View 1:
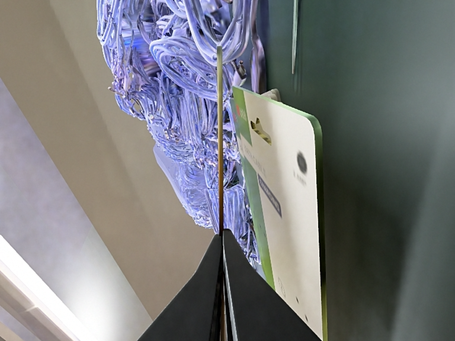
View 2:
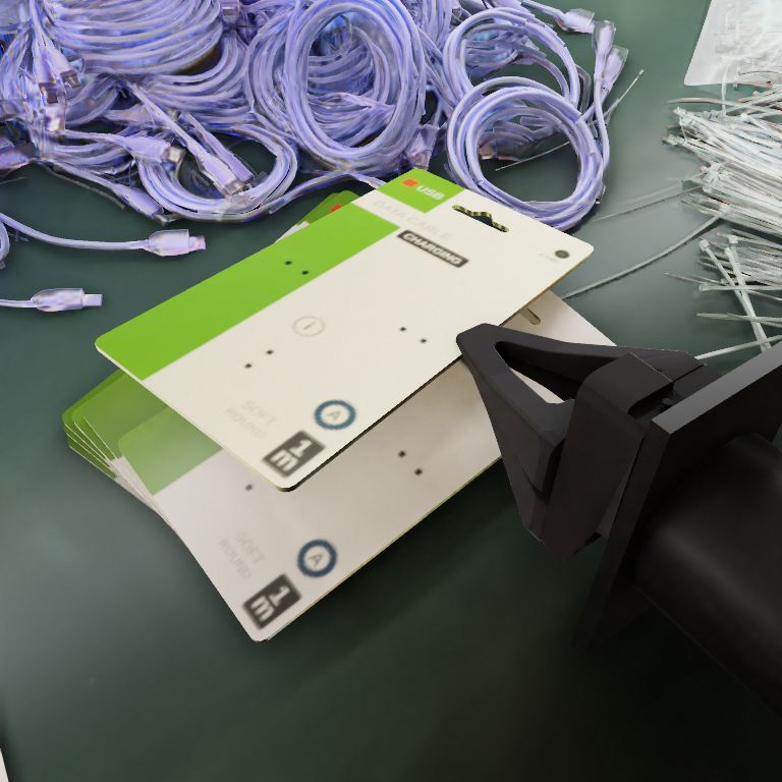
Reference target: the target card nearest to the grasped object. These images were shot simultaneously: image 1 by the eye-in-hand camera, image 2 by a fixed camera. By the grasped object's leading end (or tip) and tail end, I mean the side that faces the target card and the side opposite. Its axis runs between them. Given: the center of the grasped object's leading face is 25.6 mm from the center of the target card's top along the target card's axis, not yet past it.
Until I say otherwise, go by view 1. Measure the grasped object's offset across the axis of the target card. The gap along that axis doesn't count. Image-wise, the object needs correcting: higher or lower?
Lower
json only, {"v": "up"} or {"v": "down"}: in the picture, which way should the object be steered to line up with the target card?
{"v": "down"}
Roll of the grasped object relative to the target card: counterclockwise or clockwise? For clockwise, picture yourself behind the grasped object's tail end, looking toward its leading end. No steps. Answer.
counterclockwise
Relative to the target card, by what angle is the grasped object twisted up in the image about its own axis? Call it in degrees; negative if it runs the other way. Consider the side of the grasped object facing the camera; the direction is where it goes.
10
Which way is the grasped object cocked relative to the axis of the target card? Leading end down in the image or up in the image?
down
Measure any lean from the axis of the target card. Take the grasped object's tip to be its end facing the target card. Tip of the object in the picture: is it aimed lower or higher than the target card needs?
lower
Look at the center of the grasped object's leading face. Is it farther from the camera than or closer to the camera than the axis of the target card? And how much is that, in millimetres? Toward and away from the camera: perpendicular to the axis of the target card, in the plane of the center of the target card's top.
9.1 mm farther
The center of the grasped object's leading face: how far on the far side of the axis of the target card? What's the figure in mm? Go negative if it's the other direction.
9.1
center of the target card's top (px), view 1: (276, 250)
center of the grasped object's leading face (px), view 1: (222, 214)
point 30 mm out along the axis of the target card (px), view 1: (228, 265)
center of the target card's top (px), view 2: (378, 396)
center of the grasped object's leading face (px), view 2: (367, 293)
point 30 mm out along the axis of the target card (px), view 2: (375, 351)
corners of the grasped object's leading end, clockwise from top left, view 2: (87, 346), (416, 171), (598, 250), (286, 496)
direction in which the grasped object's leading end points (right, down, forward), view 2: [-0.04, 0.73, 0.68]
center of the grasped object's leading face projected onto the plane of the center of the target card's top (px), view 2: (370, 333)
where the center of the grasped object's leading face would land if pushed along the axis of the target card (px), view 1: (259, 204)
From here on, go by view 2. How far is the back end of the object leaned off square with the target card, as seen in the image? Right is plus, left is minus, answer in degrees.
4°
